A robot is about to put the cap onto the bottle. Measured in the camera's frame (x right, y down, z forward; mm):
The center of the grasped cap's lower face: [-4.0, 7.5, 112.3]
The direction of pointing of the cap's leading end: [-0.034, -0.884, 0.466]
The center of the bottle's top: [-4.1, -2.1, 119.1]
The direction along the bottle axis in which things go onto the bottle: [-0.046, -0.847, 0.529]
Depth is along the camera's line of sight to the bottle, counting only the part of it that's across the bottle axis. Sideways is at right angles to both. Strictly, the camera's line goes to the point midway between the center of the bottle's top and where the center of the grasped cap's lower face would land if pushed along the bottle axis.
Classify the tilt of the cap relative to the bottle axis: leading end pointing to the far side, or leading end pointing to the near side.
near side

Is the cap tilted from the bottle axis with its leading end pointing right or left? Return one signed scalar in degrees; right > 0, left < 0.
1

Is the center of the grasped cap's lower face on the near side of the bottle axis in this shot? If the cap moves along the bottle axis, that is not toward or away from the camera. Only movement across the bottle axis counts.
yes

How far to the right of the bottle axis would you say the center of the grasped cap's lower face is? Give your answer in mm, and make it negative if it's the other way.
-0.5
